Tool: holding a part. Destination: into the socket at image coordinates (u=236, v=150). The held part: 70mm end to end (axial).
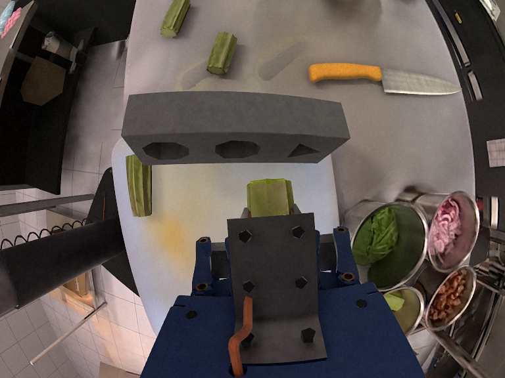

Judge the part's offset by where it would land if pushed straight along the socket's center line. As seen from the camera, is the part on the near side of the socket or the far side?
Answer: near
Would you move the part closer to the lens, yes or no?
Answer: No
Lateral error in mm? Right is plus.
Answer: 25.5 mm
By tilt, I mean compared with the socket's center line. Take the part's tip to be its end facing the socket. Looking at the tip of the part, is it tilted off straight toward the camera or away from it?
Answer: Toward
